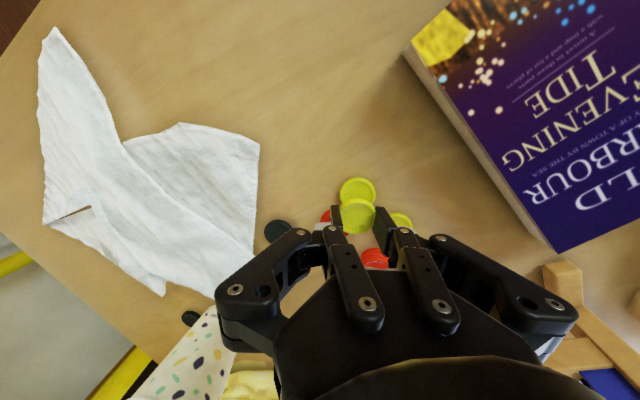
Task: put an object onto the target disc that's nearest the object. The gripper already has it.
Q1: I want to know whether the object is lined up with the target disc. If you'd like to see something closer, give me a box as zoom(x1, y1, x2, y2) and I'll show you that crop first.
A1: zoom(310, 150, 410, 250)
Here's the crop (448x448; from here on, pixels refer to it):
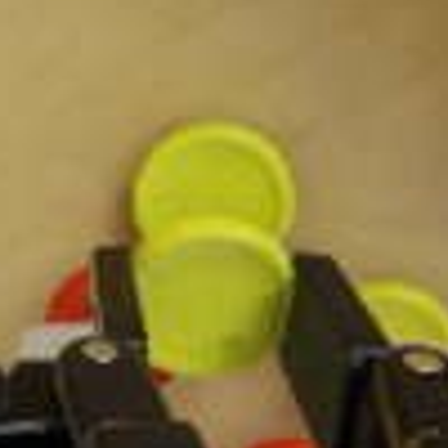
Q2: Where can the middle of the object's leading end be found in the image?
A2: (204, 290)
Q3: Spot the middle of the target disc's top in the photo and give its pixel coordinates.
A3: (211, 206)
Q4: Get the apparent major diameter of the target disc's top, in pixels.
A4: 163
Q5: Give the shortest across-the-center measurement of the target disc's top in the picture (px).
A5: 145
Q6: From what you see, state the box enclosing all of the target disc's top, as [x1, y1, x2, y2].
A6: [131, 130, 294, 277]
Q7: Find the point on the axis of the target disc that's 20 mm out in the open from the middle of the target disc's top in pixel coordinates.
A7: (213, 251)
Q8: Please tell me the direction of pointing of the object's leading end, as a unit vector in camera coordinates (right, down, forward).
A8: [0.02, -0.51, 0.86]
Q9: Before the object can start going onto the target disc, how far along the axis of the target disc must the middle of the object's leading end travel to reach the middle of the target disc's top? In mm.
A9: 22 mm
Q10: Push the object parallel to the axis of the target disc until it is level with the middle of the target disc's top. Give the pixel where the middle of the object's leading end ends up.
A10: (203, 237)
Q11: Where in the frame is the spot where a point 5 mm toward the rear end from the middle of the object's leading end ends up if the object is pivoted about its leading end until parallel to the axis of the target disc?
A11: (204, 304)
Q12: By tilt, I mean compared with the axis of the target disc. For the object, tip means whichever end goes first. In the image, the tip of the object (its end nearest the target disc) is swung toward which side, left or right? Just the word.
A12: left
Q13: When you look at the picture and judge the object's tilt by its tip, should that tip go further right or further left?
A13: The tip should go further right.
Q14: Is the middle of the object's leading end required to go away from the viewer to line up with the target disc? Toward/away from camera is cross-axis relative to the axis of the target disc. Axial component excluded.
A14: No
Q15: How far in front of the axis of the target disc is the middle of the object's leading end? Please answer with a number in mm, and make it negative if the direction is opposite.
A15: -7
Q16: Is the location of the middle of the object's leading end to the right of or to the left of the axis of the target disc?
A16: Left
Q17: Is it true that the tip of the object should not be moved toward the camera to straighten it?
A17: Yes
